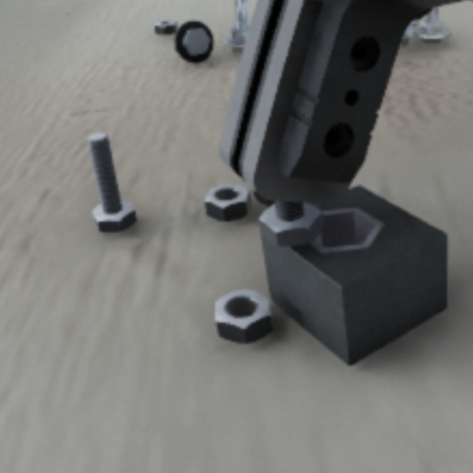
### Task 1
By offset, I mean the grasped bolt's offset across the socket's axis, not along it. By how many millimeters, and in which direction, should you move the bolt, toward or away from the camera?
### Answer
2.3 mm away from the camera

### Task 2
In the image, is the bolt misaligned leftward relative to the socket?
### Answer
Yes
